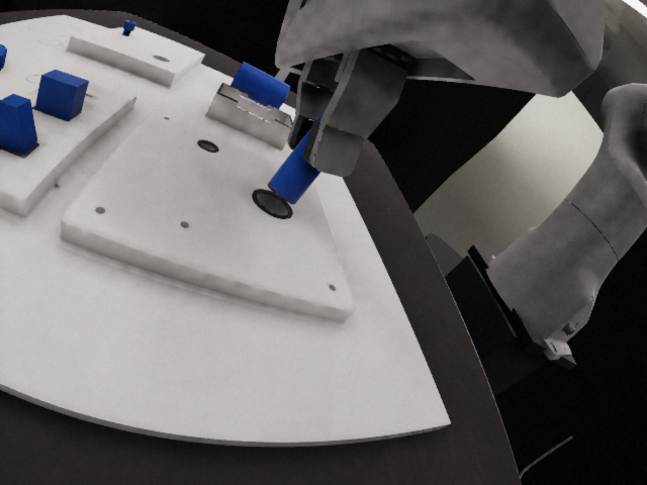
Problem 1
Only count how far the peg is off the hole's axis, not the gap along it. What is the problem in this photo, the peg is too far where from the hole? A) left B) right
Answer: B
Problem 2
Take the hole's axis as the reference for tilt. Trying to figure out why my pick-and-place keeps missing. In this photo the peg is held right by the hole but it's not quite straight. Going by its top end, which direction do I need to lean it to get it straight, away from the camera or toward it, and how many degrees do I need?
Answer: Toward the camera, 17°
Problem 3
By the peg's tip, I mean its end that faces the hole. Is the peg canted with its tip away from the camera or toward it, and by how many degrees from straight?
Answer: Tip toward the camera, 17°
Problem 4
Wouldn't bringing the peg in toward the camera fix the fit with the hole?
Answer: No
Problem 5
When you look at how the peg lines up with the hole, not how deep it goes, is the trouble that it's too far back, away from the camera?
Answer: No
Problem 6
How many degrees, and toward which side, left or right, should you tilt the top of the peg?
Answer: 5 degrees, left
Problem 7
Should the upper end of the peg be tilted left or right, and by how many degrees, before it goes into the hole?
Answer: Left, 5 degrees
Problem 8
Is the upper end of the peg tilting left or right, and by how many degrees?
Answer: Right, 5 degrees
